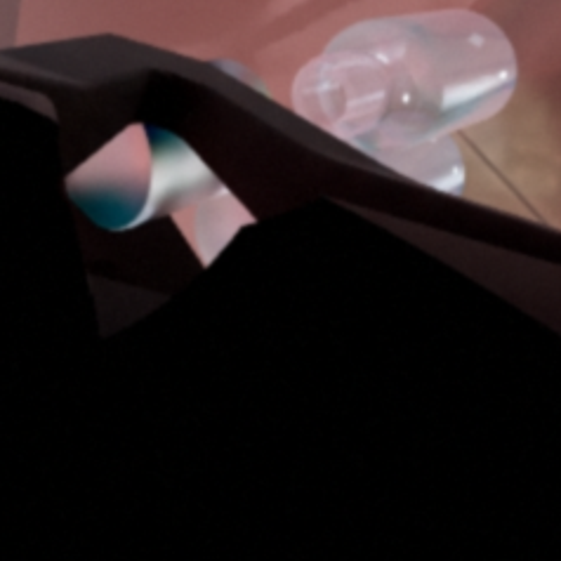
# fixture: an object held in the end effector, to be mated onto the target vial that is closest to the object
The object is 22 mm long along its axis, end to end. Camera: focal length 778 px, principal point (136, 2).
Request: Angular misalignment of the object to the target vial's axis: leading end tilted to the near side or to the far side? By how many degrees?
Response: 1° to the near side
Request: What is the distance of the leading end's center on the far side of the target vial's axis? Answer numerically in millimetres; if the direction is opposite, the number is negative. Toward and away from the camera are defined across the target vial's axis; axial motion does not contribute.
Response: -4.8
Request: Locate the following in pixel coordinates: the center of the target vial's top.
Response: (322, 98)
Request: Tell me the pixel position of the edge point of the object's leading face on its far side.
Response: (182, 134)
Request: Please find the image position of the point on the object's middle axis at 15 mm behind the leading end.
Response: (143, 143)
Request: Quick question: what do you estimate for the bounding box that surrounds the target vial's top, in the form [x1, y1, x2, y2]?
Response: [291, 60, 357, 136]
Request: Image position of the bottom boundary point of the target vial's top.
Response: (333, 137)
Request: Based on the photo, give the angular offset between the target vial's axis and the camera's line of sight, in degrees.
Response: 34
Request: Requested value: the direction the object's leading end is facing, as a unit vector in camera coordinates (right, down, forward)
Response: [0.72, -0.05, 0.69]
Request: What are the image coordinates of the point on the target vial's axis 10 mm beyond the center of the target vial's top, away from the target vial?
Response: (286, 107)
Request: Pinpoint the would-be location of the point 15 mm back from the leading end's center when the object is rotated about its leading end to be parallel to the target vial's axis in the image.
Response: (144, 143)
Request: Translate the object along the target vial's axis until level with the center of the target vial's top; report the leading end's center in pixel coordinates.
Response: (348, 93)
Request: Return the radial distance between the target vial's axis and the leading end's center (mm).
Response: 4.8
